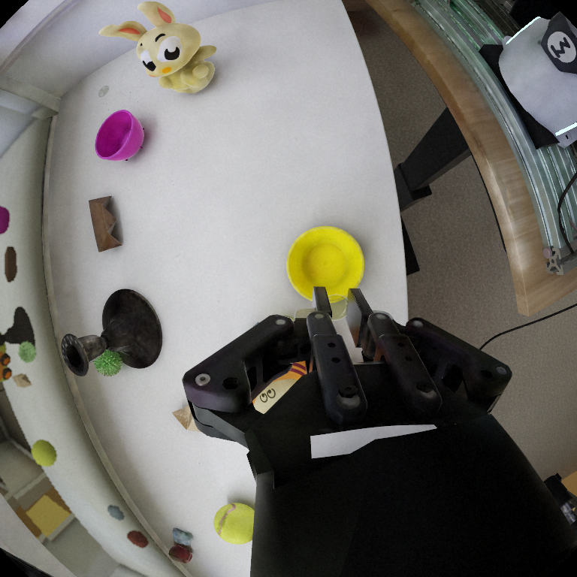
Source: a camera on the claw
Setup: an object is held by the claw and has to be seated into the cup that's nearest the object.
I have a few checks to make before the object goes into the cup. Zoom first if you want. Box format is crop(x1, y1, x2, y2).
crop(210, 170, 430, 390)
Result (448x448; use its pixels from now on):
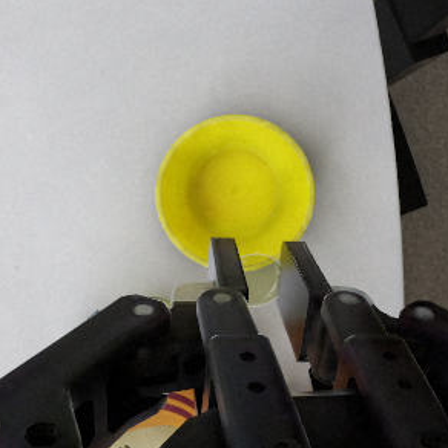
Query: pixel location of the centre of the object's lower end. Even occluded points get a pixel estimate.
[252, 276]
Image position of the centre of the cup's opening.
[235, 193]
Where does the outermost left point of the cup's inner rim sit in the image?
[160, 193]
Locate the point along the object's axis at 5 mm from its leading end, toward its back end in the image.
[254, 285]
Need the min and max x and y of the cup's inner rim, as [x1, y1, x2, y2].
[160, 119, 309, 266]
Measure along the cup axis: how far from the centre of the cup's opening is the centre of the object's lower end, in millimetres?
Can't tell exactly from nearly end-on: about 12 to 33 mm. A look from the side would settle it.
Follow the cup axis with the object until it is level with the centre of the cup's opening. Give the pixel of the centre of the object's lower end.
[250, 262]
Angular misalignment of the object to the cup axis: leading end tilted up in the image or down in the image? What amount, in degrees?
up, 24°
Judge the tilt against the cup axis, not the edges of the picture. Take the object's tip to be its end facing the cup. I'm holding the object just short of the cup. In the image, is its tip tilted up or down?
Up
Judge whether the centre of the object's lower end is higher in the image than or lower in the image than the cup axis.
lower
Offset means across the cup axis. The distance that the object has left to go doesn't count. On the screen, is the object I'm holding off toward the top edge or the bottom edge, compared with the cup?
bottom
